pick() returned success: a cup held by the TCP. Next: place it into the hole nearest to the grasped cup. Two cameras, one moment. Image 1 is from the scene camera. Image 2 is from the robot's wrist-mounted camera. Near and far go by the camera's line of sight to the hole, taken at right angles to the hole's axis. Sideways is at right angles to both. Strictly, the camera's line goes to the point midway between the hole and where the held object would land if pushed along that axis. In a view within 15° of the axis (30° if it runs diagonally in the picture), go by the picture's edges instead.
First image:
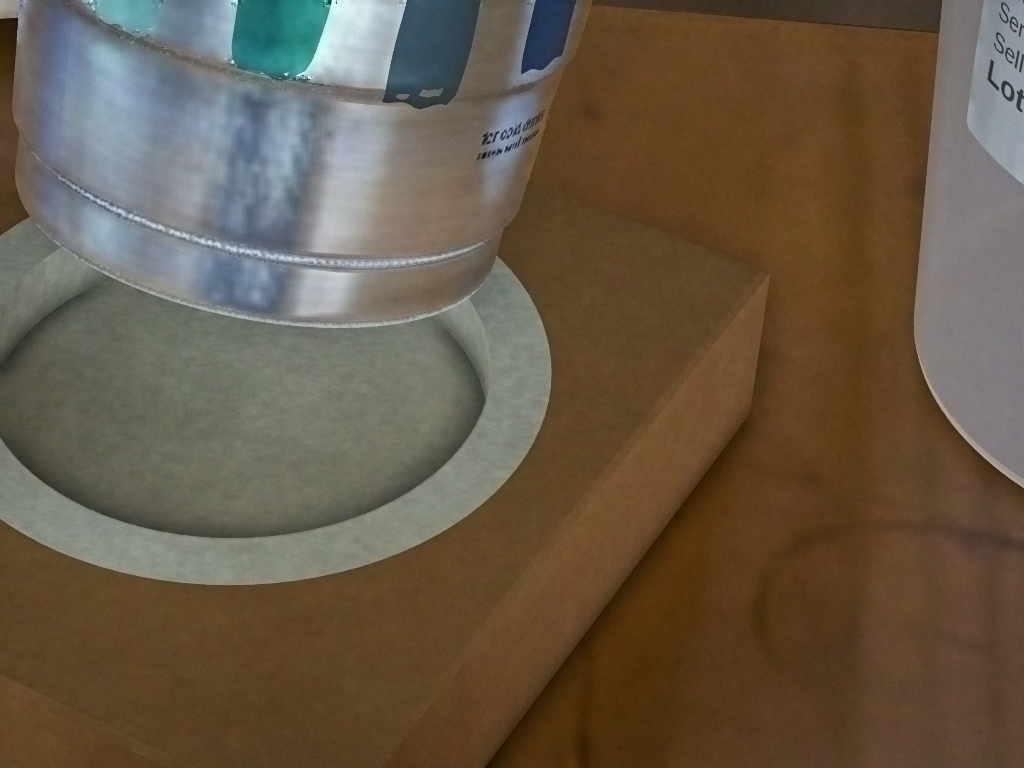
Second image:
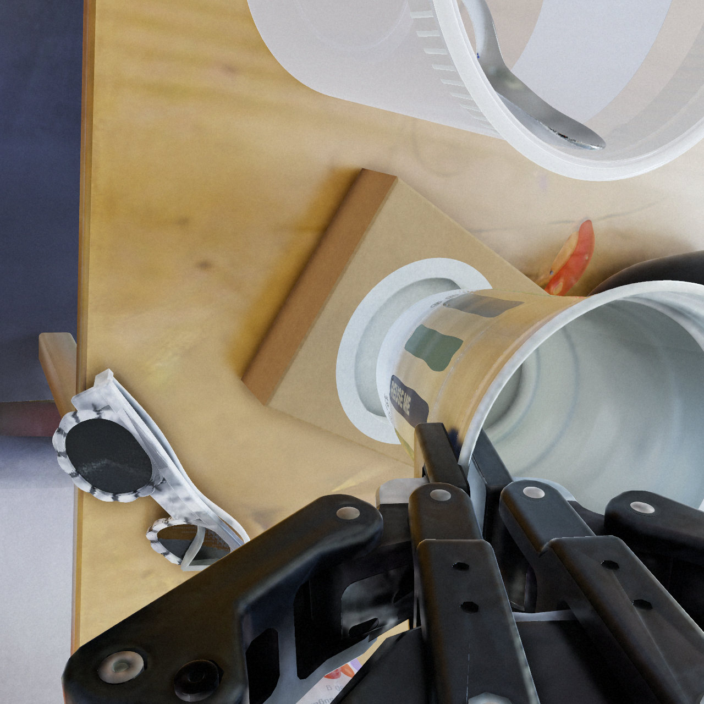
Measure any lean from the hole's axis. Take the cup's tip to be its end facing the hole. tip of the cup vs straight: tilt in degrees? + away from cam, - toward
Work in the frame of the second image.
+18°
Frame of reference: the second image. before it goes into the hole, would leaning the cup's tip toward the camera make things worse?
no
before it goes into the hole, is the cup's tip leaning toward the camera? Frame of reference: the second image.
no
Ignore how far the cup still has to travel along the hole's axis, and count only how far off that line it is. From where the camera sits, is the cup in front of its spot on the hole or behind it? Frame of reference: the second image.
in front
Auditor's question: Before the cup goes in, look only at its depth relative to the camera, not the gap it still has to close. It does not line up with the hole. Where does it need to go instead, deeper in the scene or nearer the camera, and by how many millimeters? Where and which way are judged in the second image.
Deeper in the scene, 3.5 mm
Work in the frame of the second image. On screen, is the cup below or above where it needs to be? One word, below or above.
above
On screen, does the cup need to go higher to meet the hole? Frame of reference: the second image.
No
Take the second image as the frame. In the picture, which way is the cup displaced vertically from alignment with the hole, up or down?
Up
